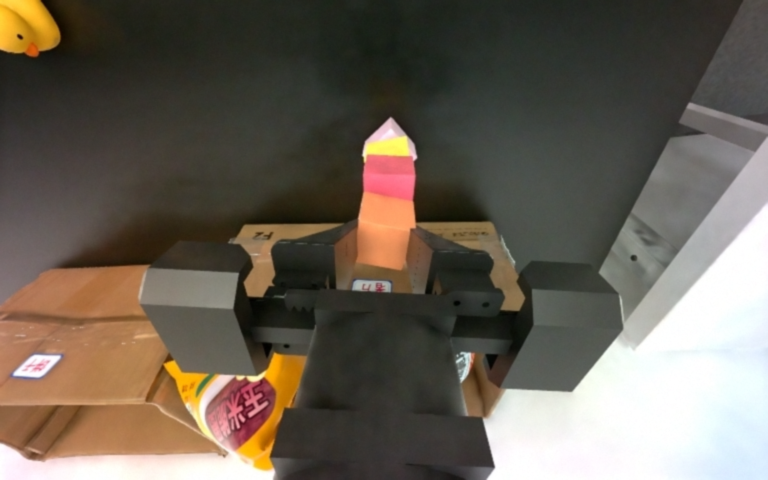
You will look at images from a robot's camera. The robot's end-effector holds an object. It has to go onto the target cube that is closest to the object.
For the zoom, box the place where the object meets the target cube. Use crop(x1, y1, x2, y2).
crop(320, 120, 460, 260)
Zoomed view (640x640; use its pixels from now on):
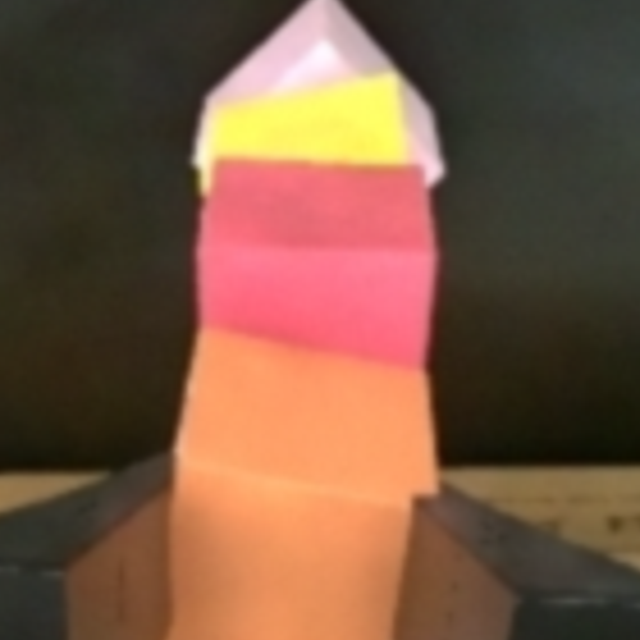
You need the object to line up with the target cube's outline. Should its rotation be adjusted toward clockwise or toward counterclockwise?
It should be adjusted toward counterclockwise.
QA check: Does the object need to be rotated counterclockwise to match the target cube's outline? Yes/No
Yes
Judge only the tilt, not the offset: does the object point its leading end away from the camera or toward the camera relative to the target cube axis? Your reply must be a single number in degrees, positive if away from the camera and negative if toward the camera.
-1
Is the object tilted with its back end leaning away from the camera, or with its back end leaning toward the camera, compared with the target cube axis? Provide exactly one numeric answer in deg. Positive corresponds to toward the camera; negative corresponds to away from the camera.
-1
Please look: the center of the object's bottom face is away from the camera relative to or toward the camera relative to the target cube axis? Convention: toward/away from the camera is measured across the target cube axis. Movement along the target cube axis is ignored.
away
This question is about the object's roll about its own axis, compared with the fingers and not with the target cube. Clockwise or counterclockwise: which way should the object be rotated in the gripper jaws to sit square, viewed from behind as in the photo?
Counterclockwise
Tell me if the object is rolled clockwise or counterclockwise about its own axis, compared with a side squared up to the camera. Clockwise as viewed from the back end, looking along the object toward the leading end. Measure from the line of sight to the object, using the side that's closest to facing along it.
clockwise
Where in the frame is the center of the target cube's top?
x=313, y=359
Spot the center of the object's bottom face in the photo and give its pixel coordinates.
x=290, y=438
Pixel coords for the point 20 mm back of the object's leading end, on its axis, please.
x=286, y=516
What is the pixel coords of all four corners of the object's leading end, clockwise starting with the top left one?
x=201, y=322, x=427, y=370, x=368, y=539, x=164, y=500
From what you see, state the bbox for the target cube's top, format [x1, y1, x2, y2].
[196, 244, 439, 461]
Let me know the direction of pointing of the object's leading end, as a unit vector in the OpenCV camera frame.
[0.03, -0.65, 0.76]
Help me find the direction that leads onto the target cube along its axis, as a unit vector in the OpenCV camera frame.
[0.02, -0.63, 0.77]
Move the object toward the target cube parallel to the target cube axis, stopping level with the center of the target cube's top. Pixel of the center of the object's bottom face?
x=290, y=430
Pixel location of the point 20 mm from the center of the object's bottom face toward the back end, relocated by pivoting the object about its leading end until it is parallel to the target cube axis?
x=287, y=514
